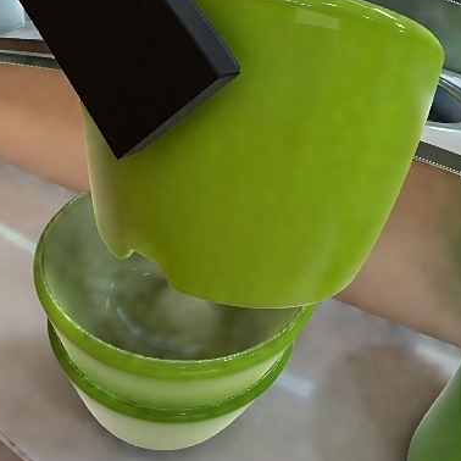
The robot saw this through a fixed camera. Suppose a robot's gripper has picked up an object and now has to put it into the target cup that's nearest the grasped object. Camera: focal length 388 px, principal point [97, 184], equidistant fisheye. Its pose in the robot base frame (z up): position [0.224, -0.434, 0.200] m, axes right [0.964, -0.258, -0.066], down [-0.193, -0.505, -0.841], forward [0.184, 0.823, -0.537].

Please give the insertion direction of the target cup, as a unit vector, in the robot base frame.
[0.00, 0.00, -1.00]
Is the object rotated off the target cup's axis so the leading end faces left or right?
Left
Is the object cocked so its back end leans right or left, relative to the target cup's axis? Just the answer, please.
Right
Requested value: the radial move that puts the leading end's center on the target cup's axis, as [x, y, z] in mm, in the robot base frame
[-11.6, 14.4, 0.0]
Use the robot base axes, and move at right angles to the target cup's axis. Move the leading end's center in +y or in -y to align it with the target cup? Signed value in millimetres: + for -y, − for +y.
-14
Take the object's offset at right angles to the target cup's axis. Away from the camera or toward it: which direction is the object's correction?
Away from the camera.
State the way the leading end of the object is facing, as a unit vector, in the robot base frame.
[-0.17, -0.19, -0.97]
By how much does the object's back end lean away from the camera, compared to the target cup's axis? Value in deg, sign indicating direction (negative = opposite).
14
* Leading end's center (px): [230, 228]
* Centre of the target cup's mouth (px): [179, 241]
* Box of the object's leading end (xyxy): [96, 183, 357, 310]
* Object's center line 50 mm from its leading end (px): [253, 78]
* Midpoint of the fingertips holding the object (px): [203, 105]
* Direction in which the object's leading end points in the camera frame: [-0.05, 0.94, 0.34]
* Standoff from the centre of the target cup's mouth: 14 mm
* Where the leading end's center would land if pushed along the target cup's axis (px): [225, 258]
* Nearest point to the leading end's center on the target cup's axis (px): [182, 212]
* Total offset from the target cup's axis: 18 mm
